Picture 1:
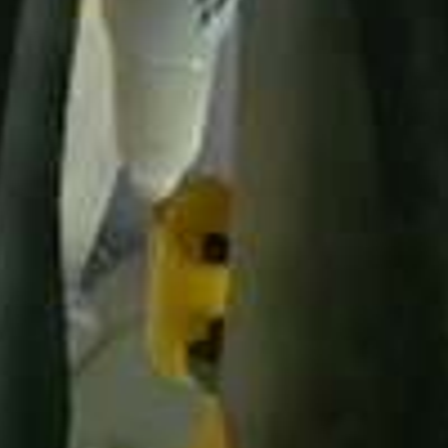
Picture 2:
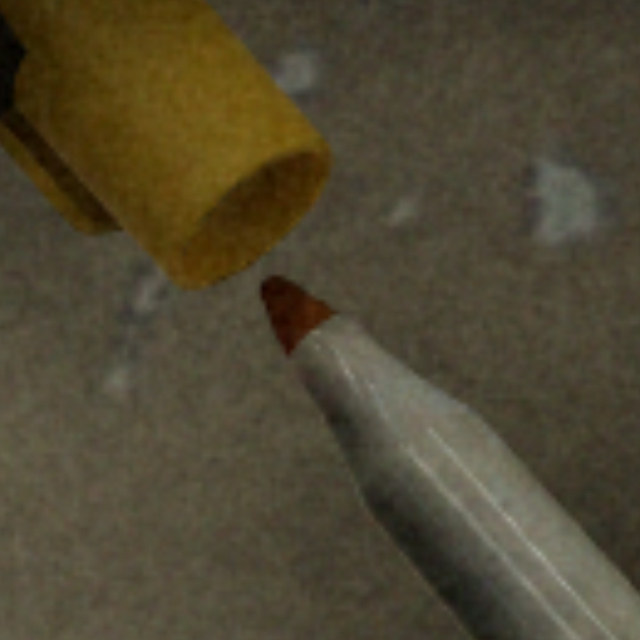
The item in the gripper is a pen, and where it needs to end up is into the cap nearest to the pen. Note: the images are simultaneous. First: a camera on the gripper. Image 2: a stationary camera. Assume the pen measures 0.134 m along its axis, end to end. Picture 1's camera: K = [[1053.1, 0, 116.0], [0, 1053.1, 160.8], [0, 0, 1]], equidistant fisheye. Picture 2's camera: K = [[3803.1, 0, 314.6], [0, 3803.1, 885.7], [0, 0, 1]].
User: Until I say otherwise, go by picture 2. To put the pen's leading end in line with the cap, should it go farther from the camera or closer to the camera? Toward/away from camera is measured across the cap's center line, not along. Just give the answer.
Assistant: closer
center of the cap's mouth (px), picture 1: (212, 222)
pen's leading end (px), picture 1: (153, 200)
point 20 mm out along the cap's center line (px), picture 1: (229, 127)
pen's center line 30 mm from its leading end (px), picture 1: (163, 34)
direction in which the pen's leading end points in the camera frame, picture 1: [0.00, 0.46, 0.89]
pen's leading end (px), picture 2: (266, 280)
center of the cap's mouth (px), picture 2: (253, 218)
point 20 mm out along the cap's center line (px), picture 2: (496, 498)
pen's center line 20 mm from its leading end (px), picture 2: (500, 554)
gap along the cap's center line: 1 mm
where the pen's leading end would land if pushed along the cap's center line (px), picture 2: (257, 269)
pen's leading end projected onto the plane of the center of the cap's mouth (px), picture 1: (152, 203)
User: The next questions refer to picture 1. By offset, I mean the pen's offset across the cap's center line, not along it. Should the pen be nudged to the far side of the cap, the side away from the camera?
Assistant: No
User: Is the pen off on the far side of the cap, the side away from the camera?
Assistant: Yes
